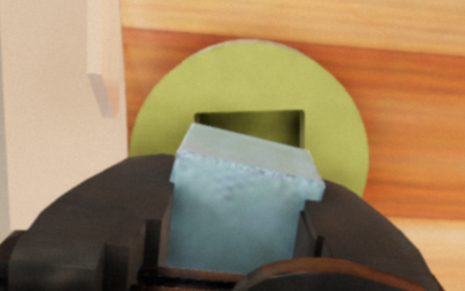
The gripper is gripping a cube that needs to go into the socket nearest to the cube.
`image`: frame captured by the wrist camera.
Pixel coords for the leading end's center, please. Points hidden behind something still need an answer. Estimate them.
[236, 193]

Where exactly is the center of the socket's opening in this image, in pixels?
[251, 165]

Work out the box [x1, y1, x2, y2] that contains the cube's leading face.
[164, 120, 309, 259]

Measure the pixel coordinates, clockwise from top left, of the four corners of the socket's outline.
[193, 111], [304, 109], [304, 215], [200, 219]

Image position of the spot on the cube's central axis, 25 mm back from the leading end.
[235, 233]

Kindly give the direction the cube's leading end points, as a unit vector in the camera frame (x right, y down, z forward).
[-0.10, -0.27, 0.96]

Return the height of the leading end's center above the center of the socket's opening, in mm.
27 mm

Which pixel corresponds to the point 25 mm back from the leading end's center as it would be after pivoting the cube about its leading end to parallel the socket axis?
[234, 233]

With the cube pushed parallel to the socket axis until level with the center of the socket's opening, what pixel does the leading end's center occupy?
[238, 162]

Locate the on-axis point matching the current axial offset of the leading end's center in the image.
[252, 196]

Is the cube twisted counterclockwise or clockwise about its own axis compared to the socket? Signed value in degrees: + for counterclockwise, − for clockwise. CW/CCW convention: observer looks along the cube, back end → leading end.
-16

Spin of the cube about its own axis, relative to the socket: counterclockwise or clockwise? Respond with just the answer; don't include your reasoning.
clockwise

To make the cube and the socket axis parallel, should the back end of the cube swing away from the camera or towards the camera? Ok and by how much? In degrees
0°

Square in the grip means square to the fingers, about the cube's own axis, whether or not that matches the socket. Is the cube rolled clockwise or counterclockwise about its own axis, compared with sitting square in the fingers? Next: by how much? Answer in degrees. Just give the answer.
clockwise, 7°

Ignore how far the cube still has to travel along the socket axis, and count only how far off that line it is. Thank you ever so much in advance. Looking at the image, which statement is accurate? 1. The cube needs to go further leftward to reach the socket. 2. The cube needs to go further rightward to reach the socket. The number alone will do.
2

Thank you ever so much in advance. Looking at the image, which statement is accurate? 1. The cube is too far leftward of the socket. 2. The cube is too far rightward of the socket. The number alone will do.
1

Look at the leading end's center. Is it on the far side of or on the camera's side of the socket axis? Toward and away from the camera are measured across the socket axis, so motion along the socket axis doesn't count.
camera's side

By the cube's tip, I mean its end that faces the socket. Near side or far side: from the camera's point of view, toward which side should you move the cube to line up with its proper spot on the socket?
Far side

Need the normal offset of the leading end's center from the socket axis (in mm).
4 mm
